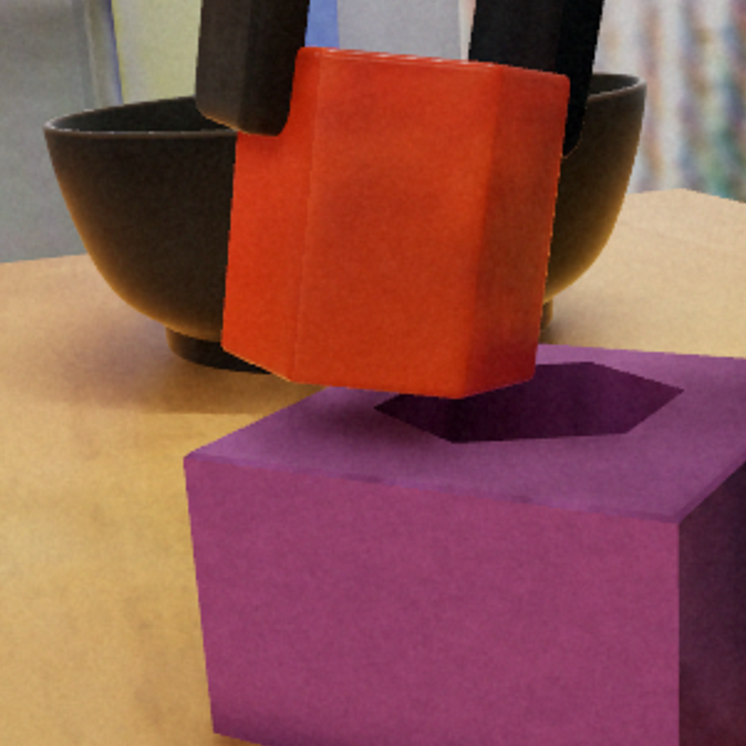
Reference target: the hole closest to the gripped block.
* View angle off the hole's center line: 74°

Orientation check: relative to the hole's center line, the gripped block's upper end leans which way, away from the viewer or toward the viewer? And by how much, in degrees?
Away, 5°

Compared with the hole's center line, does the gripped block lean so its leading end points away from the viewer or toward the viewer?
Toward

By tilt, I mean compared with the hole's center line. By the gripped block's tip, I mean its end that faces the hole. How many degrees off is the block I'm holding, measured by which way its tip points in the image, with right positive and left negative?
-9°

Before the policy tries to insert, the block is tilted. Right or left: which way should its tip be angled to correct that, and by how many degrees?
Right, 9 degrees
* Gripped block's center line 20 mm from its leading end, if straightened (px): (366, 217)
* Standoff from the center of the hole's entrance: 7.7 mm
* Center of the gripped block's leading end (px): (377, 366)

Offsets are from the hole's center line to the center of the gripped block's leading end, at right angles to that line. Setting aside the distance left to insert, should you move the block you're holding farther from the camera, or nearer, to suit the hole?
Farther

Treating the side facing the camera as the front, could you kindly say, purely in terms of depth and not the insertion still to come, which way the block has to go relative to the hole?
Toward the back
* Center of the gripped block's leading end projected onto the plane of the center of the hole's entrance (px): (380, 421)
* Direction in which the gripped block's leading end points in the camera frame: [-0.09, 0.97, 0.23]
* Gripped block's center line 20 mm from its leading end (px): (391, 216)
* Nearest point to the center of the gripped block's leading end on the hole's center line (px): (525, 345)
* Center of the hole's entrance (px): (527, 399)
